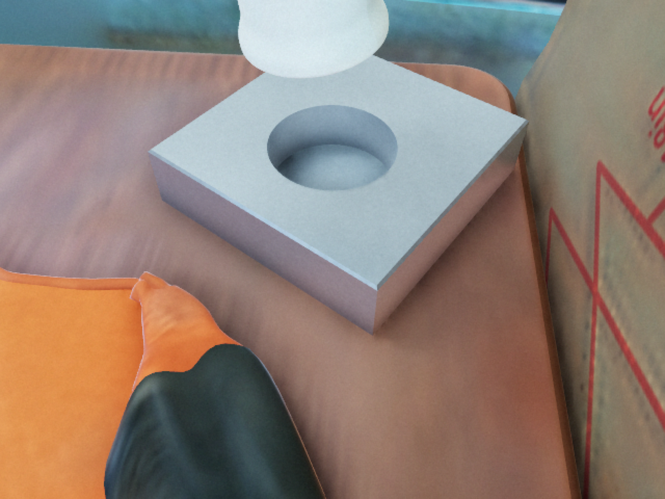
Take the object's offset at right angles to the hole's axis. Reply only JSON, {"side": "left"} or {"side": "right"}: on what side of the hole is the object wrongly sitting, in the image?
{"side": "left"}

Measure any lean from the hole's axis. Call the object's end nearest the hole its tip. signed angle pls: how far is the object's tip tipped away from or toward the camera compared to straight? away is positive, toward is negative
+1.6°

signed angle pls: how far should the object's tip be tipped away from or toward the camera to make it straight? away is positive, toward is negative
-1.6°

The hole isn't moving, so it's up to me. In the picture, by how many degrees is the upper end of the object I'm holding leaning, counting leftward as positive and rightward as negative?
7.1°

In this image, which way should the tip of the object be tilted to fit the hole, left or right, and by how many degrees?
Left, 7.1 degrees

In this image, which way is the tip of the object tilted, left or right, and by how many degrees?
Right, 7.1 degrees
